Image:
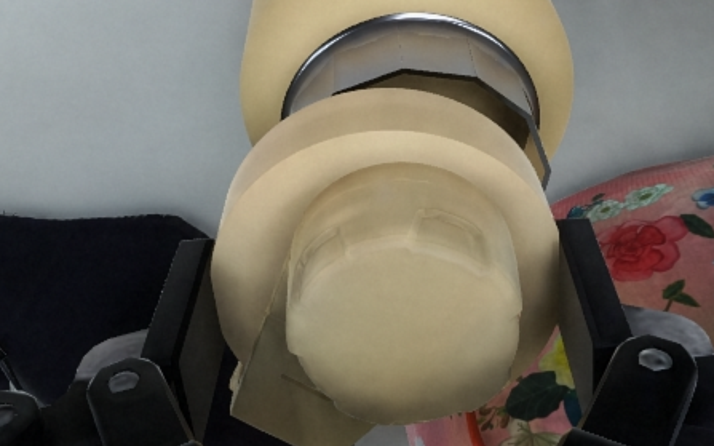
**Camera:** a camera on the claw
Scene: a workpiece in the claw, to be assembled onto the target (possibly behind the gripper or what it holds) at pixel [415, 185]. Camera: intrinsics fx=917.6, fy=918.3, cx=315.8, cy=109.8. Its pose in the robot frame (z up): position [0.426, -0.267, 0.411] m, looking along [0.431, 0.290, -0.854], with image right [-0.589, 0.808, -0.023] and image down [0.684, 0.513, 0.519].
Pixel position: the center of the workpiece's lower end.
[383, 235]
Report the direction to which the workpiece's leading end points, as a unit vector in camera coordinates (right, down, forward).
[0.04, -0.42, 0.91]
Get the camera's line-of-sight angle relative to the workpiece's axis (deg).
33
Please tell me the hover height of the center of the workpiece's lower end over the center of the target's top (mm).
22
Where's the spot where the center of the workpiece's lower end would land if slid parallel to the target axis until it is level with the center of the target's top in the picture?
[379, 175]
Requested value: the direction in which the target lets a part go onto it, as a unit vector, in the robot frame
[0.00, 0.00, -1.00]
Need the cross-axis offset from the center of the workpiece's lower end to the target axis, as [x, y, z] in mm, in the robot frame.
[-2.9, 8.3, 0.0]
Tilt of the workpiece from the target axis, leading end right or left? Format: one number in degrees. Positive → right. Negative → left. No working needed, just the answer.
0
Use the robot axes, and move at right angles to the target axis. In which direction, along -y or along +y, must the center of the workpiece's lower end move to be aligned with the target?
+y
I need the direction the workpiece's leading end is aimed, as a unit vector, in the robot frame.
[0.08, 0.08, -0.99]
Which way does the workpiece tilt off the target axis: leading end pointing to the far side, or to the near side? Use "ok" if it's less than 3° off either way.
far side
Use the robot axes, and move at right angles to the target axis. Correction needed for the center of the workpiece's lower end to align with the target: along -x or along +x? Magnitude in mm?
3 mm -x
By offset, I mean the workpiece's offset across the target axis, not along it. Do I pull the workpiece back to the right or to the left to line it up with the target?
right
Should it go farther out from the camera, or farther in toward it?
Farther out from the camera, 4 mm.
